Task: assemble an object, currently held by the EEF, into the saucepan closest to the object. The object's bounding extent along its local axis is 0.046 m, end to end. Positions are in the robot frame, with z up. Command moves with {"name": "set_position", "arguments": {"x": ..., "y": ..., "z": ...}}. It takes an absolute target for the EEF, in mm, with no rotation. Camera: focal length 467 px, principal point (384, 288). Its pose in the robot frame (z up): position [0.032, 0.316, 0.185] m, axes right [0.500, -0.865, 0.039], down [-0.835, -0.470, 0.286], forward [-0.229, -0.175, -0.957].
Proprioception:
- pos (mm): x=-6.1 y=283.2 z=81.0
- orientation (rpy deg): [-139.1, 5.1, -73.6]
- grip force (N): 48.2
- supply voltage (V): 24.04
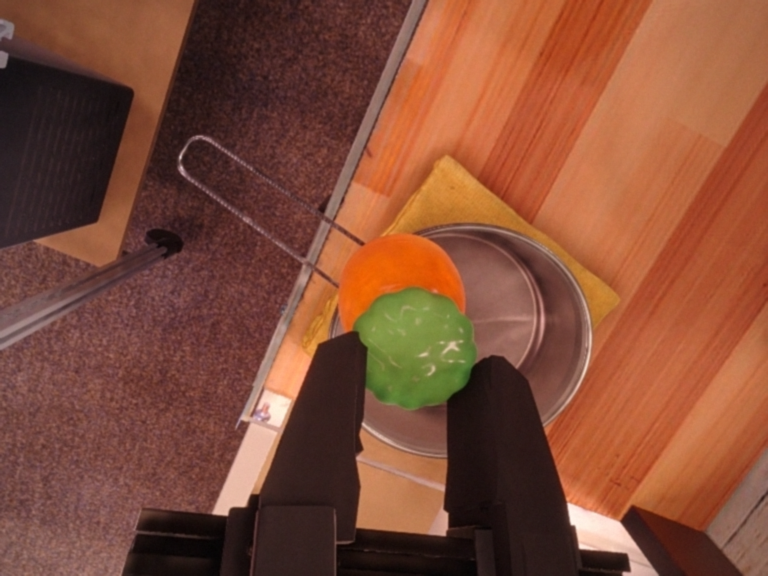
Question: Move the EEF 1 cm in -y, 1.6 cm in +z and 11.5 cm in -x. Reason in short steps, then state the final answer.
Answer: Now at x=-6.1 y=283.2 z=81.0
Move by x=-115.0 y=-10.0 z=16.0
x: -6.1 - 115.0 = -121.1
y: 283.2 - 10.0 = 273.2
z: 81.0 + 16.0 = 97.0
Final answer: {"name": "set_position", "arguments": {"x": -121.1, "y": 273.2, "z": 97.0}}
